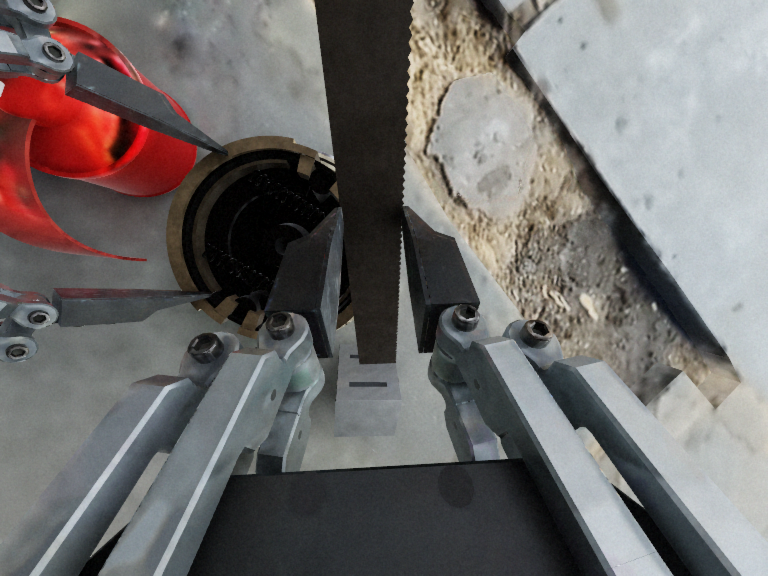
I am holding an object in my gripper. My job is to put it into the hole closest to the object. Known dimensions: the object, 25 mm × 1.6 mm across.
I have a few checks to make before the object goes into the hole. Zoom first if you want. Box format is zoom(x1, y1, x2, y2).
zoom(300, 220, 530, 450)
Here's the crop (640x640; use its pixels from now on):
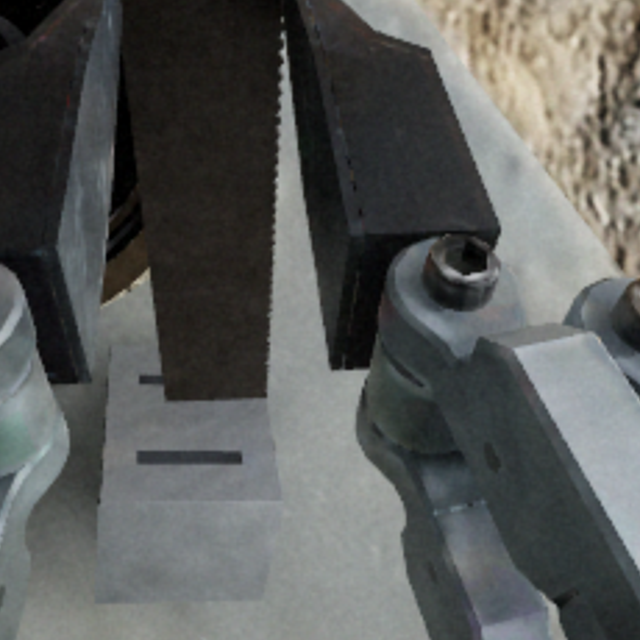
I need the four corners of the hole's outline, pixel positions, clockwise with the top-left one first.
(137, 450), (241, 451), (242, 464), (137, 463)
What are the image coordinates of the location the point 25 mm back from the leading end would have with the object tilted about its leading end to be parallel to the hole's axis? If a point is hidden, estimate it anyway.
(228, 319)
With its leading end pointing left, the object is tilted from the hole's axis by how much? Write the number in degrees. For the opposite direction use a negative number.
-5.9
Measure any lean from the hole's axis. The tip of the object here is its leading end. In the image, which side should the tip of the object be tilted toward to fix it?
Left
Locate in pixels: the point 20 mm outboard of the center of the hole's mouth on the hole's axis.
(197, 403)
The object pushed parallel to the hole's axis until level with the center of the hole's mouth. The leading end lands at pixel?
(206, 462)
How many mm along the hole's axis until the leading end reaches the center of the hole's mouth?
23.9 mm
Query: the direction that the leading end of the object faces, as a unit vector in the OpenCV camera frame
[0.00, 0.73, 0.69]
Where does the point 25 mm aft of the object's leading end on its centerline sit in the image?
(214, 337)
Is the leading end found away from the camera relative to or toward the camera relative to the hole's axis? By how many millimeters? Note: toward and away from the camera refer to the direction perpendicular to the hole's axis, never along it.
Toward, 0.8 mm
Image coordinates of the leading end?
(216, 397)
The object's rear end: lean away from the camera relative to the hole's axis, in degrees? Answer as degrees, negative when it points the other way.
-13.1
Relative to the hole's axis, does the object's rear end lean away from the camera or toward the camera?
Toward
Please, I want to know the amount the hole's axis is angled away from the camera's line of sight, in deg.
39.6 degrees
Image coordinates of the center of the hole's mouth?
(190, 457)
